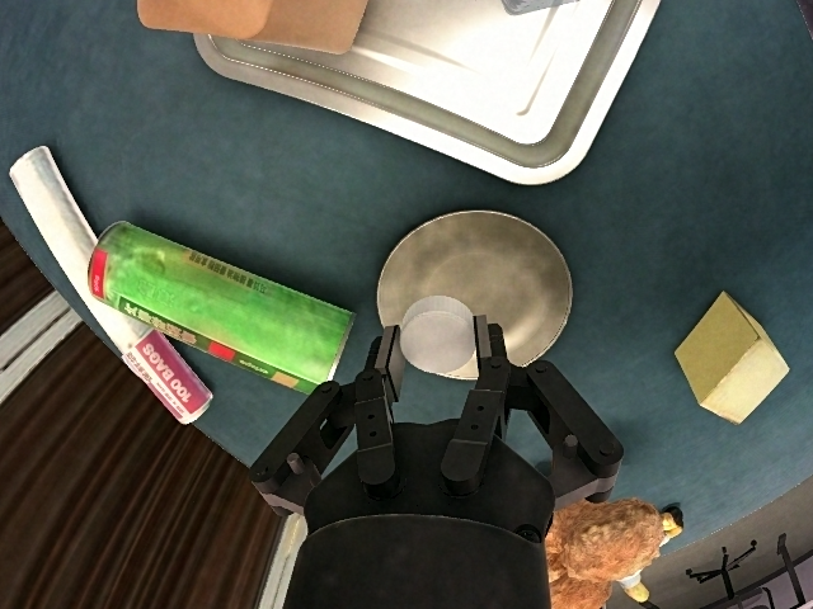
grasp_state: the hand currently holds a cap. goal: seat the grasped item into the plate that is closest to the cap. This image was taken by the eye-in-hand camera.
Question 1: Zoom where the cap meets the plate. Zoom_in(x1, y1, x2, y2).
zoom_in(200, 70, 670, 540)
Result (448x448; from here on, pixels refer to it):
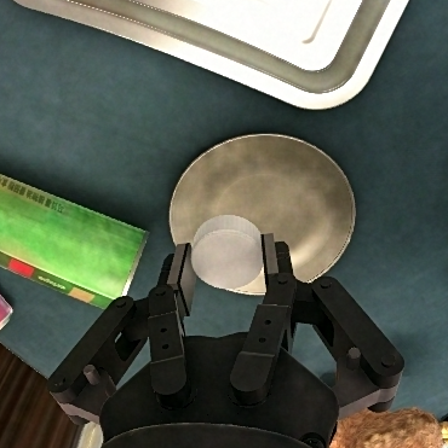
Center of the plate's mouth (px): (263, 224)
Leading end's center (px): (228, 245)
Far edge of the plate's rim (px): (262, 293)
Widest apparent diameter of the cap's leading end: 70 px
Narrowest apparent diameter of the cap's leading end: 58 px
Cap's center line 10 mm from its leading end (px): (227, 255)
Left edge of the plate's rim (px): (172, 226)
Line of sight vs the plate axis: 32 degrees
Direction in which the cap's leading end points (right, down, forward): [0.11, -0.50, 0.86]
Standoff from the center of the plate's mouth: 0.051 m
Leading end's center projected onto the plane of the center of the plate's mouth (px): (230, 202)
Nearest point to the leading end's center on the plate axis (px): (266, 270)
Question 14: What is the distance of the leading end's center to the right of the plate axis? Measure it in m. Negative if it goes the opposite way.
-0.022
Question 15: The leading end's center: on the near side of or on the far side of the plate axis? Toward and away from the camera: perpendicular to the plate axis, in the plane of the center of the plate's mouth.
Near side
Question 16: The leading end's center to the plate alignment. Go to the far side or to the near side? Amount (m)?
0.019 m to the far side
